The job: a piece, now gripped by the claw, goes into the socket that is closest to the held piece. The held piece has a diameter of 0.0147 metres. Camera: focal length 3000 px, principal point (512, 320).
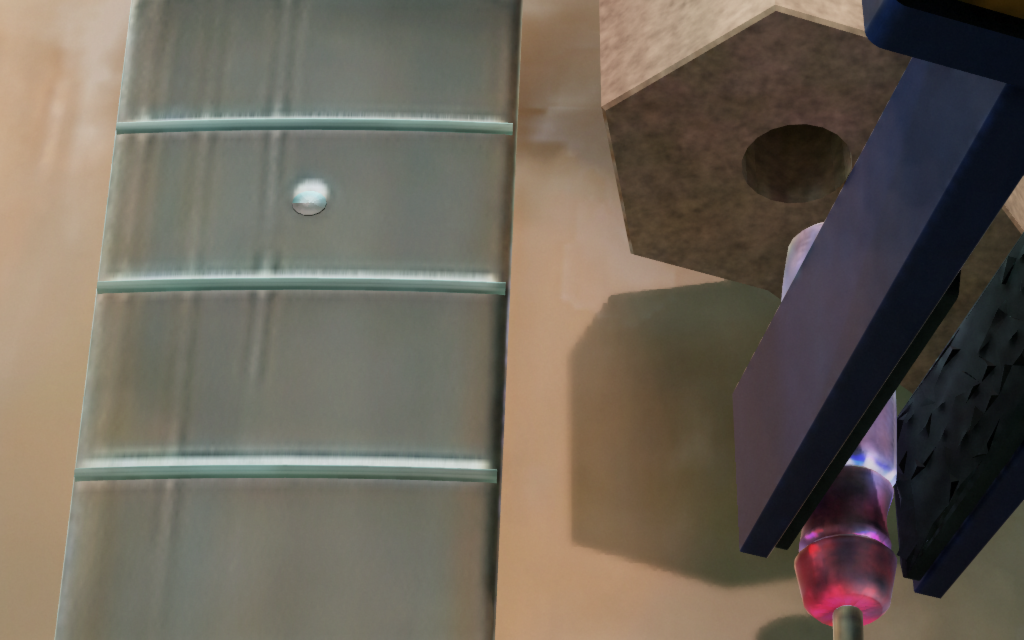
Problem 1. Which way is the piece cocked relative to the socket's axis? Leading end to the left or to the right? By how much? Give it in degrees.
right, 2°
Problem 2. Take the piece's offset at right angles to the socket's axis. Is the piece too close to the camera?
Yes.
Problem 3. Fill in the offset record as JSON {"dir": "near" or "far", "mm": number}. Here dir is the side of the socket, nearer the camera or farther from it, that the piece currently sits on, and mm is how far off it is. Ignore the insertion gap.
{"dir": "near", "mm": 2.9}
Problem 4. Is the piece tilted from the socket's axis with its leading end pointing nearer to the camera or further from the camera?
nearer
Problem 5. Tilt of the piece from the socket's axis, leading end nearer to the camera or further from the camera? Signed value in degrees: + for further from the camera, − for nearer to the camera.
-8
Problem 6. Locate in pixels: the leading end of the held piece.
(833, 242)
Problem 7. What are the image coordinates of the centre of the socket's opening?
(796, 164)
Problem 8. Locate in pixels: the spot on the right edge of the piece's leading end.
(879, 240)
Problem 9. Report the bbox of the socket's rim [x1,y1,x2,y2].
[741, 124, 851, 202]
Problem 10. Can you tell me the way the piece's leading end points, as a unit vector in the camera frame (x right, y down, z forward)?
[0.03, -0.82, 0.57]
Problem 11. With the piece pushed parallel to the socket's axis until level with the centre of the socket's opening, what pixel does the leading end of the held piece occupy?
(824, 146)
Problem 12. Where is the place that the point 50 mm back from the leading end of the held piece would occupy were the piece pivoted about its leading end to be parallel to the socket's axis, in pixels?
(860, 531)
